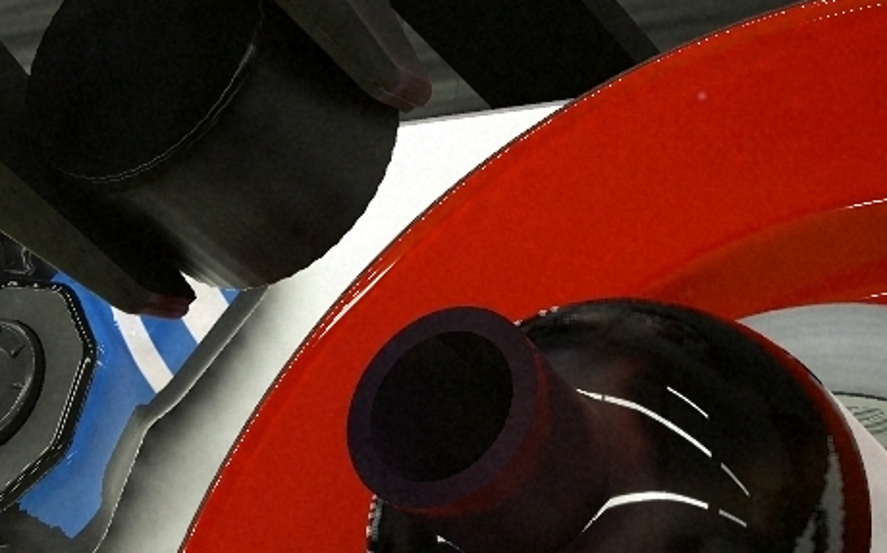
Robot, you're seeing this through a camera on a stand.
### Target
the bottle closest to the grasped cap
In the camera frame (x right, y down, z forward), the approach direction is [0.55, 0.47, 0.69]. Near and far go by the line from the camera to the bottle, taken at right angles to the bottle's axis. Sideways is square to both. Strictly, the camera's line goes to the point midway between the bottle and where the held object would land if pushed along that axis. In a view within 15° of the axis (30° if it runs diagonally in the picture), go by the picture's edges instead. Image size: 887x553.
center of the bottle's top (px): [439, 405]
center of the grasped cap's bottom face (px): [276, 156]
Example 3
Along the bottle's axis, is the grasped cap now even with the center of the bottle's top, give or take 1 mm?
no
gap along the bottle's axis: 35.7 mm
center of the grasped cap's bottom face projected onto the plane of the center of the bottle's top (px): [469, 324]
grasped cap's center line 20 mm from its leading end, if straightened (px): [145, 42]
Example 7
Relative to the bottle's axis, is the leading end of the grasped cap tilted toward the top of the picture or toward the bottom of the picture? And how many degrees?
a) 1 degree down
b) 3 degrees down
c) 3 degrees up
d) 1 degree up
c
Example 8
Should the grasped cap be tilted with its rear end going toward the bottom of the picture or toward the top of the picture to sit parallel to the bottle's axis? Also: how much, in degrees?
up, 3 degrees
